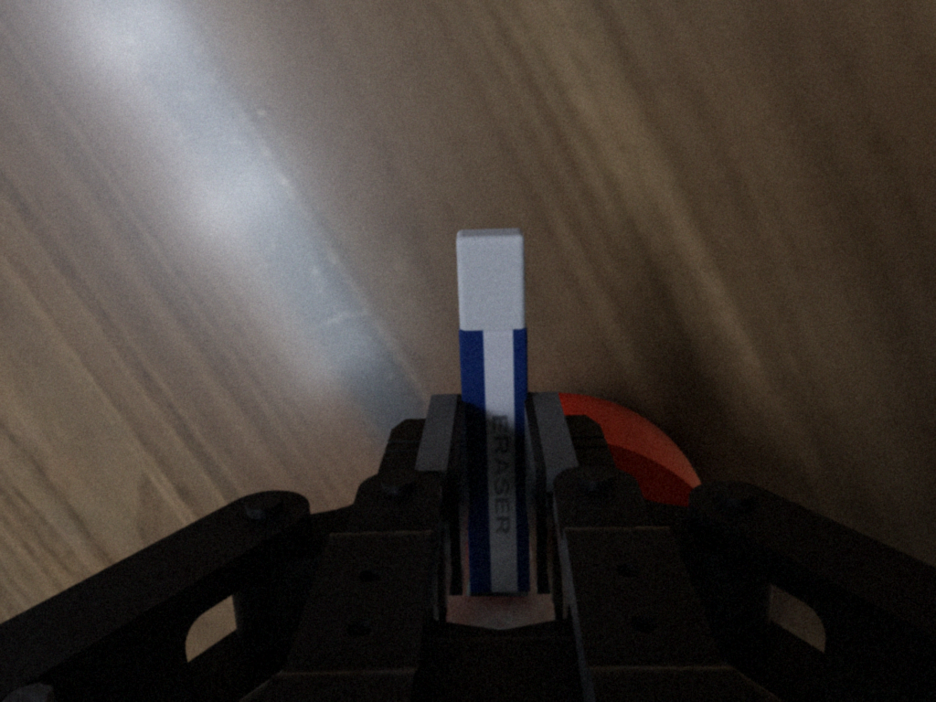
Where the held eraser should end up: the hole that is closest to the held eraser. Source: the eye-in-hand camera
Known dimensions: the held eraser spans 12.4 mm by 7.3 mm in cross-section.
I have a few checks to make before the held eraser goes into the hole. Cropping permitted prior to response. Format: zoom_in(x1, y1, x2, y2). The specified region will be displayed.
zoom_in(370, 340, 660, 630)
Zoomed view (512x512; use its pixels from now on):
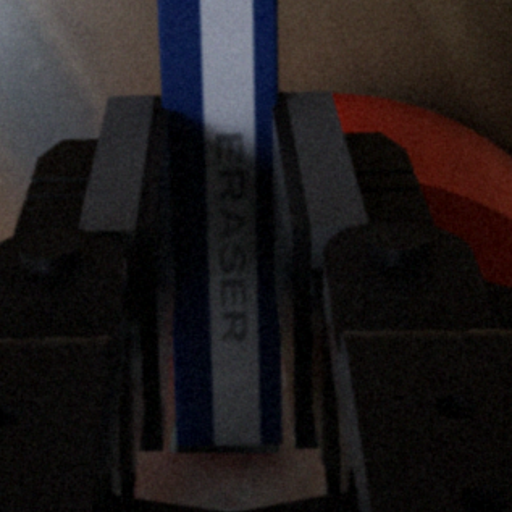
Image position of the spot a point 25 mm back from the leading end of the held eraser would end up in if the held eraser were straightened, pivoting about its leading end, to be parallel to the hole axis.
[221, 230]
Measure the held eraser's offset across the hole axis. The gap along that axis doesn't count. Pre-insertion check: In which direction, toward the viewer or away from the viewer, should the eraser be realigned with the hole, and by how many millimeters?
Away from the viewer, 4 mm
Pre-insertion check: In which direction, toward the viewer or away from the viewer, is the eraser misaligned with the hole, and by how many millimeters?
Toward the viewer, 4 mm
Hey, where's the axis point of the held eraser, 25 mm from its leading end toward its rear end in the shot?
[223, 245]
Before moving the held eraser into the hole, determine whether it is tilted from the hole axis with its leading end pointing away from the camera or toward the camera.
away
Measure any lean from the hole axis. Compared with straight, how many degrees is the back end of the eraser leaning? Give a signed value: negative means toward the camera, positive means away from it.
-9°
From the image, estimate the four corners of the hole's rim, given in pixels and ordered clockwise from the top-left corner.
[174, 418], [280, 419], [279, 453], [168, 452]
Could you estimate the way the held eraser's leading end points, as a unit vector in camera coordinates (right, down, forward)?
[0.04, 0.93, 0.37]
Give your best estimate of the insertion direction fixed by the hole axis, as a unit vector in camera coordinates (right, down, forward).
[0.04, 0.97, 0.22]
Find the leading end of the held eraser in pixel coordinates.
[228, 427]
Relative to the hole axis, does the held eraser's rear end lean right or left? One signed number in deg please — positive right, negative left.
0
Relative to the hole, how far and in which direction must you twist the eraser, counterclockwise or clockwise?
Twist it 4° clockwise.
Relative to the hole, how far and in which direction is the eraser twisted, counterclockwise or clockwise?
It's twisted 4° counterclockwise.
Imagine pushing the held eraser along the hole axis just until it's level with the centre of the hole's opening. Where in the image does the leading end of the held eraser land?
[229, 452]
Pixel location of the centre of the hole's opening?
[225, 435]
